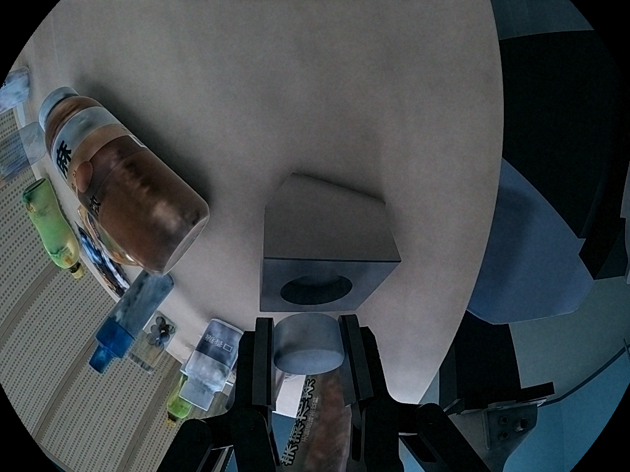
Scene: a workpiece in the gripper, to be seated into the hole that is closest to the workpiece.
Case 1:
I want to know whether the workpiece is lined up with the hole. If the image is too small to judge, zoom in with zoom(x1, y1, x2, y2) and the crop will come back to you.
zoom(220, 230, 400, 410)
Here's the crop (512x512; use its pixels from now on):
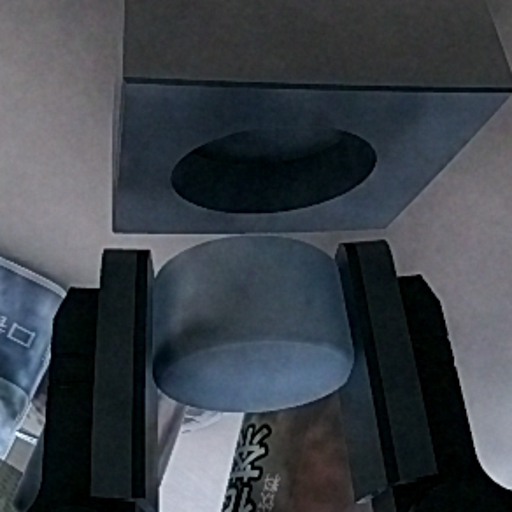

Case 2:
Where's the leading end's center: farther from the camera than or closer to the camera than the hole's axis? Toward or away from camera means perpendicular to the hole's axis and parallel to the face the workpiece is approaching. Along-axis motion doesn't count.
farther

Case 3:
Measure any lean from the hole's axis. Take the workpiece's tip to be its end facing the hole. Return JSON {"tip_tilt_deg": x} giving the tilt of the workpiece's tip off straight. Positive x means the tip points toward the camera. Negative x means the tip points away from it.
{"tip_tilt_deg": -15}

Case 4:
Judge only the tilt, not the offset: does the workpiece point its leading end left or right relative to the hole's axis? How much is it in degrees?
0 deg

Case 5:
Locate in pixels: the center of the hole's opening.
x=274, y=175

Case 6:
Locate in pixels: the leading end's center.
x=247, y=283

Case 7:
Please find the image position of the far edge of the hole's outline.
x=276, y=212

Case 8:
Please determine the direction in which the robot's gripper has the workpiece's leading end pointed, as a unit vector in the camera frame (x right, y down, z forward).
[-0.09, -0.60, 0.80]

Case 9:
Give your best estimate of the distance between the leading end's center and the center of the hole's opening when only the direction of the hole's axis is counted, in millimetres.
16.4 mm

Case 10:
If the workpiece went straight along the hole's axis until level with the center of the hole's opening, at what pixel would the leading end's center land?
x=238, y=191
